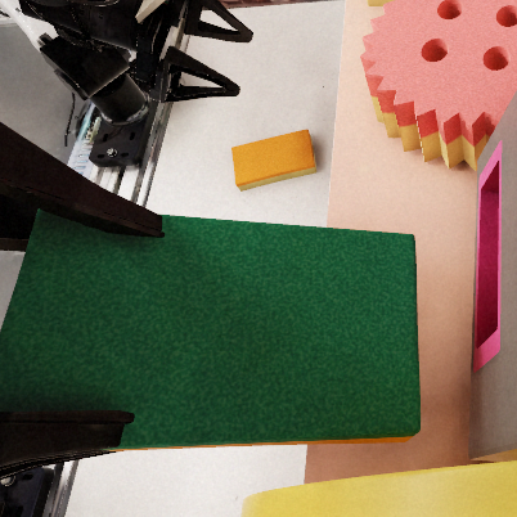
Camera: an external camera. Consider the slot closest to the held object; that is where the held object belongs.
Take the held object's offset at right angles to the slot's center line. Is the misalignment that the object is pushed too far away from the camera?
No
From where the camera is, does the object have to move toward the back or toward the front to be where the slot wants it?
back
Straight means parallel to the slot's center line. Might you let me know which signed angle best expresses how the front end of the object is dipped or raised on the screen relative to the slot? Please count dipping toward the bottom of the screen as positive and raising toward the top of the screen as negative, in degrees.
-6°
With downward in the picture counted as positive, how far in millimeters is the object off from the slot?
+33.7 mm
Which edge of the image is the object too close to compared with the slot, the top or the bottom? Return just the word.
bottom
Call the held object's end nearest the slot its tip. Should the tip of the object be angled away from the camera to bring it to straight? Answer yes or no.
no
